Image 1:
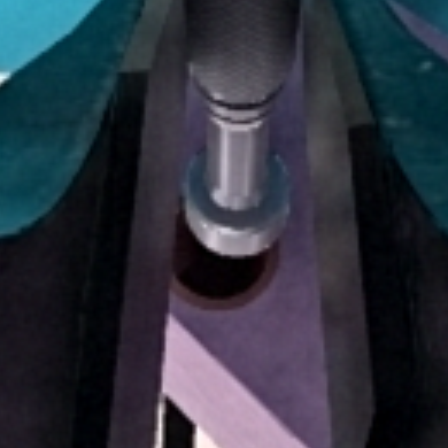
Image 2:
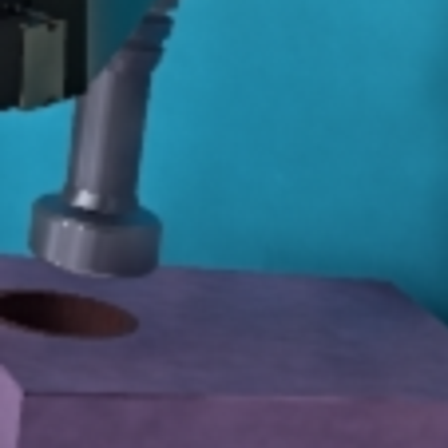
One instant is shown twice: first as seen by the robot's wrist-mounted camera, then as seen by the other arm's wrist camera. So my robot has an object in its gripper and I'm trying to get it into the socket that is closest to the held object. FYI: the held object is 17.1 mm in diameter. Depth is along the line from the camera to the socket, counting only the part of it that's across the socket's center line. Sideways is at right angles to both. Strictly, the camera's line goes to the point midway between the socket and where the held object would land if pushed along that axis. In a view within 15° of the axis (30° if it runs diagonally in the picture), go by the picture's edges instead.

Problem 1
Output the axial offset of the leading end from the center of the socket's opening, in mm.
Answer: 9
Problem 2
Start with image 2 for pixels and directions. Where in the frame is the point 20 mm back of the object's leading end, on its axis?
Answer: (107, 136)
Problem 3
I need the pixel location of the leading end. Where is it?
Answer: (93, 261)
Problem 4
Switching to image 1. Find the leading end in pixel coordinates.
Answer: (236, 207)
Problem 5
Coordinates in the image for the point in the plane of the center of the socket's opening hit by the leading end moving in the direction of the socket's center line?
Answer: (236, 234)
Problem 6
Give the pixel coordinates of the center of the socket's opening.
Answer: (217, 245)
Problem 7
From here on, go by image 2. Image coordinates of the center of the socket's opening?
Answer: (57, 313)
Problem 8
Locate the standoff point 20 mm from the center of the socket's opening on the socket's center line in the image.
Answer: (71, 190)
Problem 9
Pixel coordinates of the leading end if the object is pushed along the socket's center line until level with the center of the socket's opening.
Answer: (86, 317)
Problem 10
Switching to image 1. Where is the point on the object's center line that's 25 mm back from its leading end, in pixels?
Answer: (238, 125)
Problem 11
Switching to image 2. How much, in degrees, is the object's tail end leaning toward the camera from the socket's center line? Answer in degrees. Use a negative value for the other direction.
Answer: 0
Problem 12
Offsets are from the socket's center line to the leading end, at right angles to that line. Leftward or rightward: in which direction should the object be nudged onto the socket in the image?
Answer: Leftward
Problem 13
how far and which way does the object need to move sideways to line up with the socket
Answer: 4 mm left
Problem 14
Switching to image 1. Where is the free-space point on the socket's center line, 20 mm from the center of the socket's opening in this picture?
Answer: (216, 185)
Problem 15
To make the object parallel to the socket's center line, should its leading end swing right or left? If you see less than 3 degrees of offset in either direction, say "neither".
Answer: neither
